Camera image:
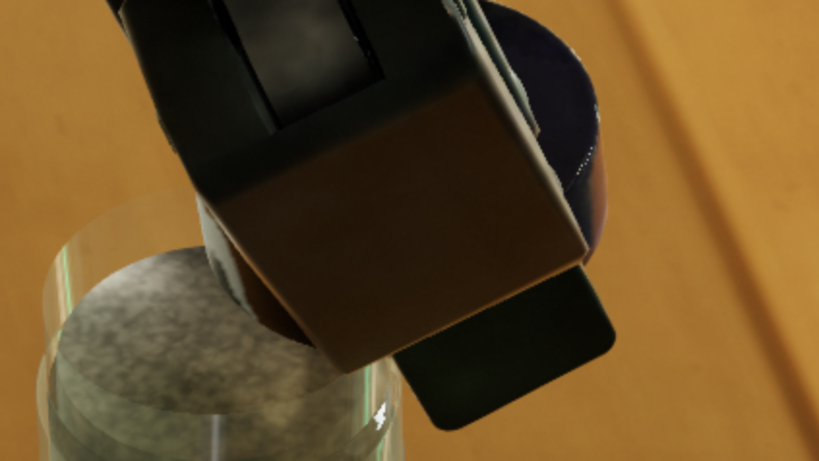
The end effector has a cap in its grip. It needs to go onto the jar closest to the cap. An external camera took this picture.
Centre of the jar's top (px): [217, 350]
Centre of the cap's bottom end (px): [406, 211]
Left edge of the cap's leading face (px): [203, 230]
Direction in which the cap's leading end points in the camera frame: [0.08, 0.73, 0.68]
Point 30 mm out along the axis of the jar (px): [210, 149]
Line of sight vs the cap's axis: 46°
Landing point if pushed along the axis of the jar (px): [406, 396]
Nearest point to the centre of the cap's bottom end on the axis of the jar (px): [211, 165]
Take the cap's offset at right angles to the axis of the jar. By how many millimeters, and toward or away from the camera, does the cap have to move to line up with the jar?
8.3 mm away from the camera.
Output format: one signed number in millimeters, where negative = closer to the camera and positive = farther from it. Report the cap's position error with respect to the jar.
-8.3
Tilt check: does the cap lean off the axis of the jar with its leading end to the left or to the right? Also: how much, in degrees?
6° right
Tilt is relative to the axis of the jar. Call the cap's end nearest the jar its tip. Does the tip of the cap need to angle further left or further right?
Further left
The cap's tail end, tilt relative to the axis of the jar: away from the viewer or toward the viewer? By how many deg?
4° toward
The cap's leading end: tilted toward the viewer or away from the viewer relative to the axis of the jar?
Away
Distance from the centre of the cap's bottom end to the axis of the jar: 22.9 mm
